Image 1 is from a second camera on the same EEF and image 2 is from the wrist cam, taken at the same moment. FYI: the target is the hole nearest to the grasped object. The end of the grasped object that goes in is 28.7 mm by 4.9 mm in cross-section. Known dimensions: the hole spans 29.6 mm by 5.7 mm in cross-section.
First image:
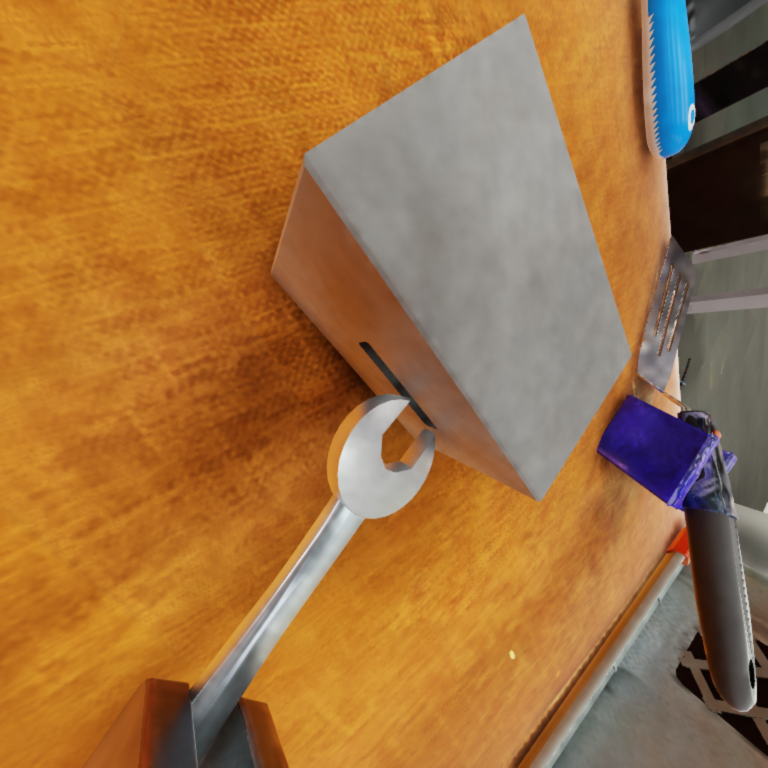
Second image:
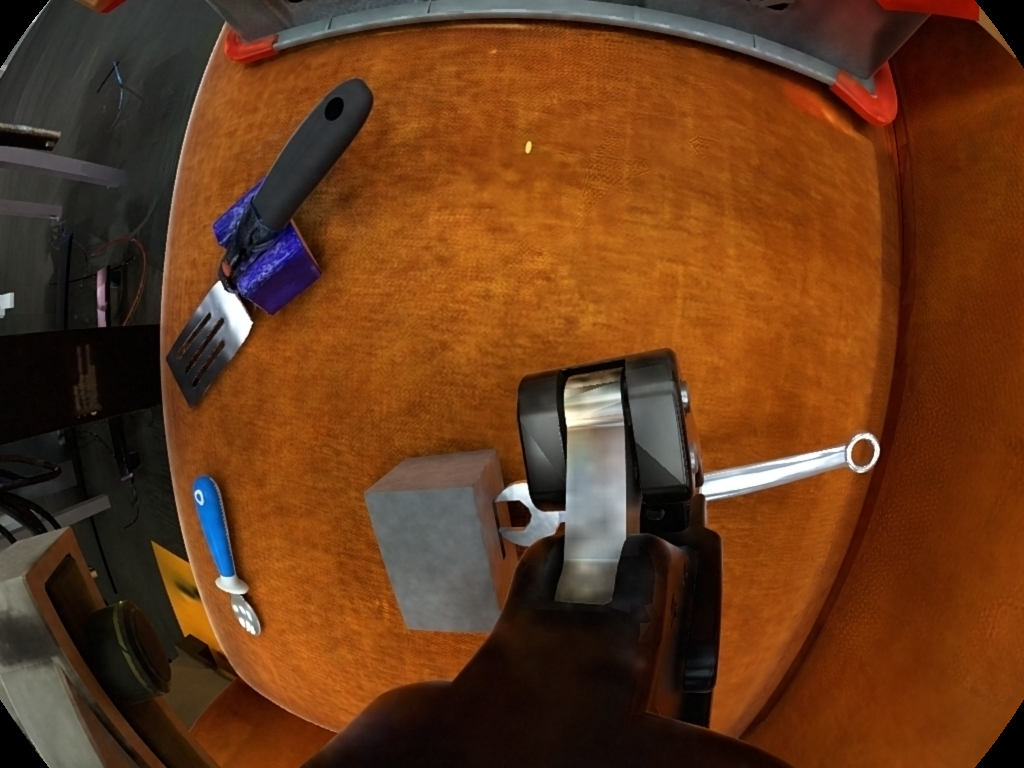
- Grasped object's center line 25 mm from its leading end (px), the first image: (355, 499)
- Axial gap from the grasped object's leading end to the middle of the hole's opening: 1 mm
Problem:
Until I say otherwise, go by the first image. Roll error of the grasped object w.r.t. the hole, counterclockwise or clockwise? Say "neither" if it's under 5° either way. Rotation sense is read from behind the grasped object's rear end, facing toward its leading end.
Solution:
Clockwise
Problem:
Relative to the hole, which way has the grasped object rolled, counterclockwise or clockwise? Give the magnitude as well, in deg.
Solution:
9° clockwise
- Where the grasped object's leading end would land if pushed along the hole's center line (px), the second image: (495, 516)
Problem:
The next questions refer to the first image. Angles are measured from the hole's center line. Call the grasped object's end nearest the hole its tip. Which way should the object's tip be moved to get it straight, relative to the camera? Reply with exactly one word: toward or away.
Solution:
toward
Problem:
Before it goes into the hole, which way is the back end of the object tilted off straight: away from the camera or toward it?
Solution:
The back end is tilted 2° toward the camera.
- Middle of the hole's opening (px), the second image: (499, 530)
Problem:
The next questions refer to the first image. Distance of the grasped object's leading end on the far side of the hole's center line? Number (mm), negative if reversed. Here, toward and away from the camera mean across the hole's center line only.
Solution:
+3
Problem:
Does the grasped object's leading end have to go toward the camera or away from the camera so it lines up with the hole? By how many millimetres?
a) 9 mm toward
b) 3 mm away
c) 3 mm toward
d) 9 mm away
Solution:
c
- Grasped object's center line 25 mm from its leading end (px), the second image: (554, 510)
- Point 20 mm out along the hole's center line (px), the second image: (544, 526)
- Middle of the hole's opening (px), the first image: (400, 388)
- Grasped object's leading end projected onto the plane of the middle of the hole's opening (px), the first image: (419, 409)
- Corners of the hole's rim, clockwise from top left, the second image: (494, 497), (505, 555), (503, 561), (491, 502)
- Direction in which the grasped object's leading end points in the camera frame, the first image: [0.59, -0.74, 0.31]
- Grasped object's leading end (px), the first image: (417, 411)
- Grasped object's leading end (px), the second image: (497, 516)
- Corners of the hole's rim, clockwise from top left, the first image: (357, 342), (367, 341), (438, 430), (425, 424)
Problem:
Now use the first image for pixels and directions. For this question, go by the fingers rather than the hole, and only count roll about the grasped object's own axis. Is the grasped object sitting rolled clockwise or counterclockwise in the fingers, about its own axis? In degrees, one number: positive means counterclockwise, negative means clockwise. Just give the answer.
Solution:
-8
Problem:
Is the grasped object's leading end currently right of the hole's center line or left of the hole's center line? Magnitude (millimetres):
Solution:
7 mm right
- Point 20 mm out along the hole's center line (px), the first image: (342, 451)
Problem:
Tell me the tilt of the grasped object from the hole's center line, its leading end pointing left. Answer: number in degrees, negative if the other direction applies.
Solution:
+5
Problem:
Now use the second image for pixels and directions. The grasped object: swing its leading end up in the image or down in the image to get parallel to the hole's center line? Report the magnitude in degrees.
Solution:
1° up
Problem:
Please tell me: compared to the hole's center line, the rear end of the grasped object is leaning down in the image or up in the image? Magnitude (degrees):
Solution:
1° up
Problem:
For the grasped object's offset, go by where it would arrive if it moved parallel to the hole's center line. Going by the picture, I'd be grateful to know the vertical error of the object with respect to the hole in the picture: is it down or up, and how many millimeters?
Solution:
Up, 6 mm
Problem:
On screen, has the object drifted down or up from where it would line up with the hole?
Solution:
Up
